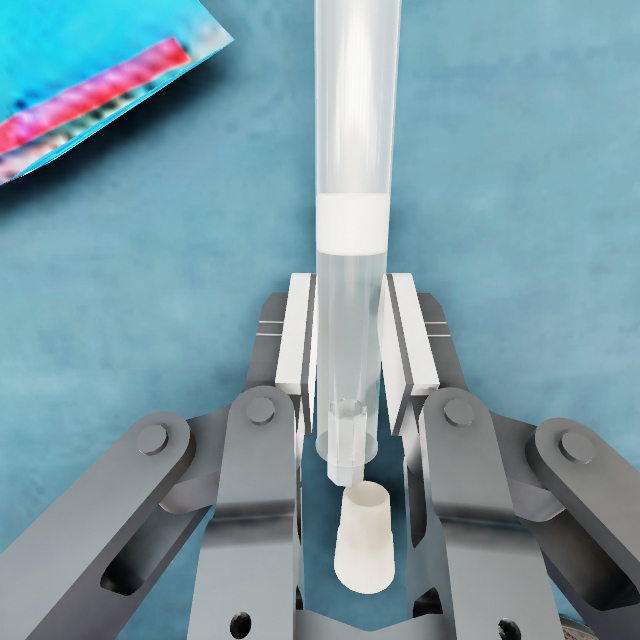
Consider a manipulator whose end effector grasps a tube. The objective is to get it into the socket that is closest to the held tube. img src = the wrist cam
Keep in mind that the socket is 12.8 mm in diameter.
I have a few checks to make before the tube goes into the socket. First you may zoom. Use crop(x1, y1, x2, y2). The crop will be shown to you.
crop(270, 350, 460, 540)
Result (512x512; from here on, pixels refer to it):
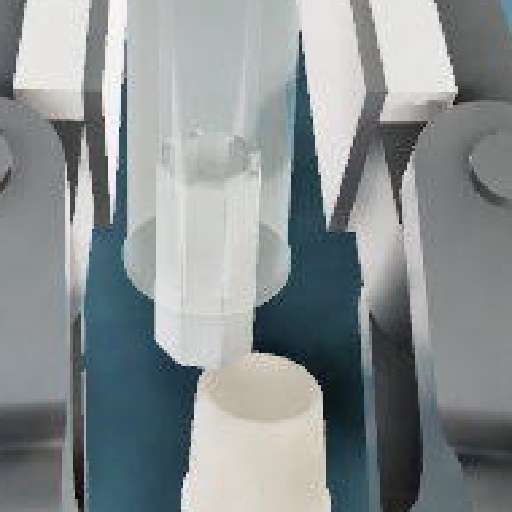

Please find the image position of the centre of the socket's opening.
(259, 386)

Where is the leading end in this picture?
(204, 332)

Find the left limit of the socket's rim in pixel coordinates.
(204, 382)

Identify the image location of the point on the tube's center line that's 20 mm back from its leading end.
(208, 191)

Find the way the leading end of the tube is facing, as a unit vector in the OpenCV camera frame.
[0.00, 0.94, 0.33]

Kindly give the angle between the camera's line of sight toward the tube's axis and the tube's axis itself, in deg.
48

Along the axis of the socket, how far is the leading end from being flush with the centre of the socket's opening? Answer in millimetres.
4.0 mm

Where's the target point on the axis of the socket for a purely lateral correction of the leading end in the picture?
(260, 355)

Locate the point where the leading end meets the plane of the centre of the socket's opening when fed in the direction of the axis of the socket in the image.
(204, 361)

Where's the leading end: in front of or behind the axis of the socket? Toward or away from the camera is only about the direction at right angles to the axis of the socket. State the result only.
behind

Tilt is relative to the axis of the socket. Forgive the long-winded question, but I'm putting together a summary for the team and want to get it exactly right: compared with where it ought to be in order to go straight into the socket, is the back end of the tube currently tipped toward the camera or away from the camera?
Toward

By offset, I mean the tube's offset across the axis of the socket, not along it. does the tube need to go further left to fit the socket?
no

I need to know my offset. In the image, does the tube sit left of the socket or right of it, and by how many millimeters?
Left of it, 6.6 mm
